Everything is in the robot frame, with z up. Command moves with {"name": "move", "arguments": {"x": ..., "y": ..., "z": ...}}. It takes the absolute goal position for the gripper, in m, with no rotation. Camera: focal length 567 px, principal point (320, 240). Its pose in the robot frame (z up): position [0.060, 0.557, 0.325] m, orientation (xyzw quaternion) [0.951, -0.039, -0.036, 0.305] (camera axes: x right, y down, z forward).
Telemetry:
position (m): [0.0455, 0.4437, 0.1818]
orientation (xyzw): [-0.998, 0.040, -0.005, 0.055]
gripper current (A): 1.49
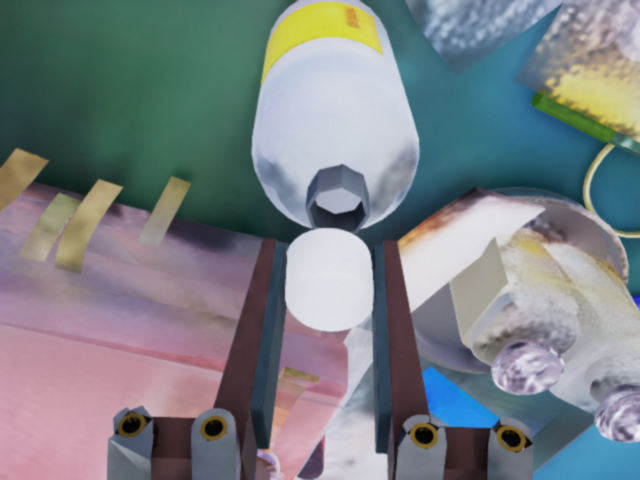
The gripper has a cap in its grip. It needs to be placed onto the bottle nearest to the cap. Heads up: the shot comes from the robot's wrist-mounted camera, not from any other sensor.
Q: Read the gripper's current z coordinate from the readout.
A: 0.1818 m
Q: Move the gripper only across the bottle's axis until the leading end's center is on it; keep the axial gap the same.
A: {"name": "move", "arguments": {"x": 0.0481, "y": 0.4463, "z": 0.1818}}
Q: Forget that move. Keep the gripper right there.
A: {"name": "move", "arguments": {"x": 0.0455, "y": 0.4437, "z": 0.1818}}
